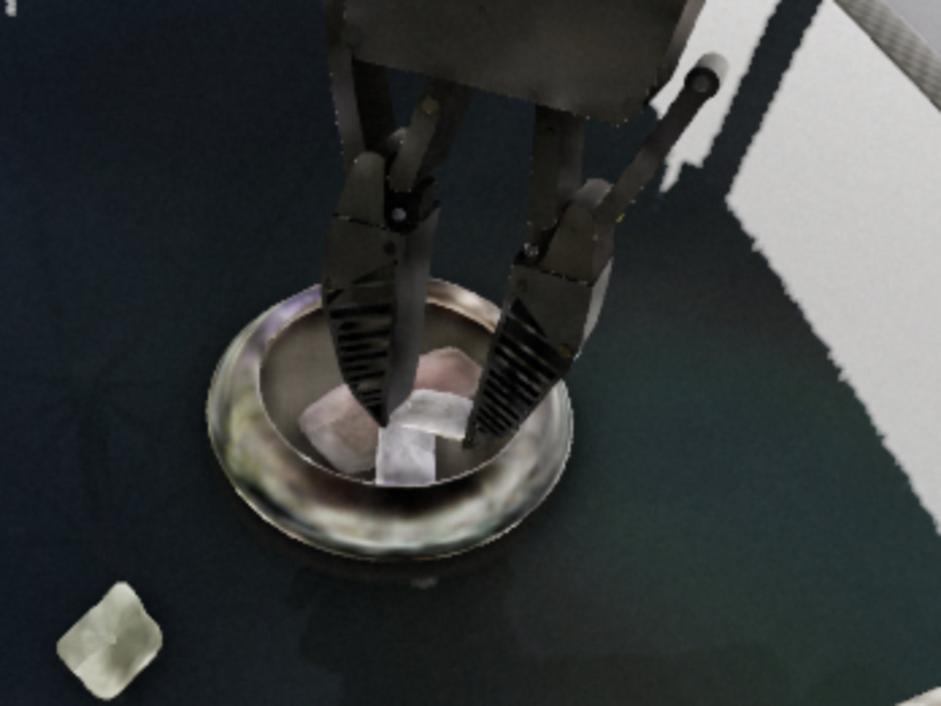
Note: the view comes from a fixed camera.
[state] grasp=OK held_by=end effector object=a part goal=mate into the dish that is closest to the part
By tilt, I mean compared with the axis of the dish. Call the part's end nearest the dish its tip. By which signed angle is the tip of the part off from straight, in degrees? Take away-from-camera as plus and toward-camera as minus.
-26.0°

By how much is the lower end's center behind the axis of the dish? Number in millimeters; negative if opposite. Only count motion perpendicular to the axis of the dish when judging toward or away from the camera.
-25

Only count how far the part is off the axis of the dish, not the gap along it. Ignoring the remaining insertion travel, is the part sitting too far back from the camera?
No.

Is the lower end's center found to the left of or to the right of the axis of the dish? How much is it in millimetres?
15 mm right

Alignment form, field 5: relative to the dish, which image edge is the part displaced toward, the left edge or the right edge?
Right edge

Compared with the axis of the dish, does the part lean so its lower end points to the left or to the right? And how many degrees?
2.8 degrees left

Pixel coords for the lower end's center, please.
x=438, y=417

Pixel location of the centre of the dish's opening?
x=395, y=374

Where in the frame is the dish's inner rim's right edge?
x=532, y=395

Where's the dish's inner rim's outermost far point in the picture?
x=413, y=282

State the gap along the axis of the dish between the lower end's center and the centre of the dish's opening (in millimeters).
11

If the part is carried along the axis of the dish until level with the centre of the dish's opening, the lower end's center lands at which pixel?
x=433, y=440

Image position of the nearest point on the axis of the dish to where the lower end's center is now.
x=399, y=351
